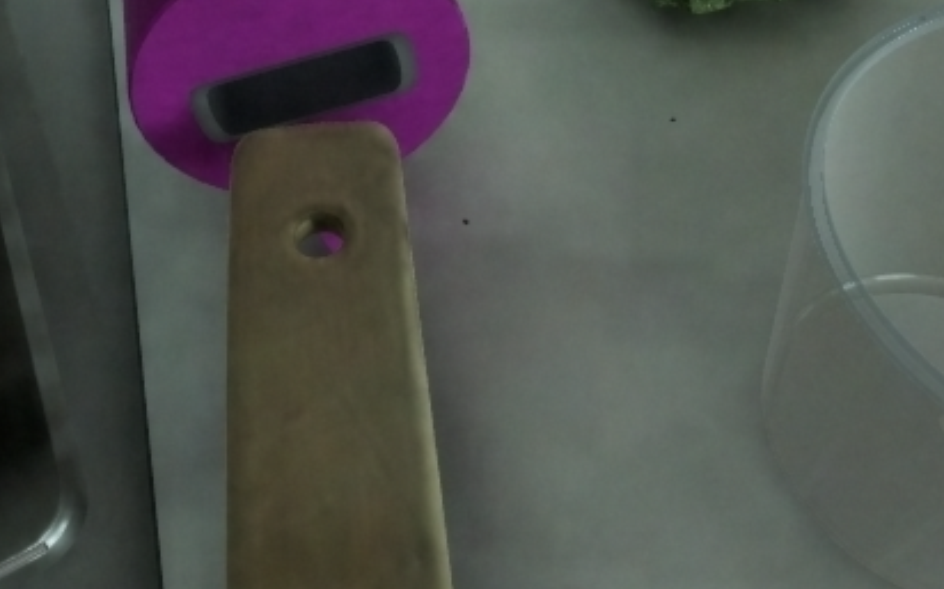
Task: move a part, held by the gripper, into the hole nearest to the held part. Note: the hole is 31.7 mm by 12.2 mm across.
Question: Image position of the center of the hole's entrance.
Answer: (306, 89)
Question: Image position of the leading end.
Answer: (315, 130)
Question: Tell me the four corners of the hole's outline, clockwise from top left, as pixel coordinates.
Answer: (200, 90), (394, 36), (405, 88), (224, 138)
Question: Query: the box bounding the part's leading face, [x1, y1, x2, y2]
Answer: [244, 114, 384, 145]
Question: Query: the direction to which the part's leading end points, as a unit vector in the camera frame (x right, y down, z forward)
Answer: [-0.09, -0.84, 0.54]
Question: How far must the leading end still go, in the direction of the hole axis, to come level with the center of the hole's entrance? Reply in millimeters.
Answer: 9.2 mm
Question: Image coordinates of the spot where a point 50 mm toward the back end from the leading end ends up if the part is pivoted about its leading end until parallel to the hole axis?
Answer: (385, 429)
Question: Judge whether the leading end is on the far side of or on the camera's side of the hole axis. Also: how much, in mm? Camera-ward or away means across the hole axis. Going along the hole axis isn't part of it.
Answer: 0.0 mm
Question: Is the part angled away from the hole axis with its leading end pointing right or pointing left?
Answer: right
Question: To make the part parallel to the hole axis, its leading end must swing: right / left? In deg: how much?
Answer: left, 8°
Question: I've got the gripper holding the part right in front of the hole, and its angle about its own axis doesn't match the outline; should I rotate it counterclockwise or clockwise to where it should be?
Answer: Rotate it 7° counterclockwise.
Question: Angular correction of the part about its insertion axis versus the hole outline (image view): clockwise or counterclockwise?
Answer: counterclockwise
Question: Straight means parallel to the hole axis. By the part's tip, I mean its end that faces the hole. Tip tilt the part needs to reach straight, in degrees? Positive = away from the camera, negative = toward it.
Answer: +6°
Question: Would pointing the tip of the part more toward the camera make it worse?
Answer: Yes
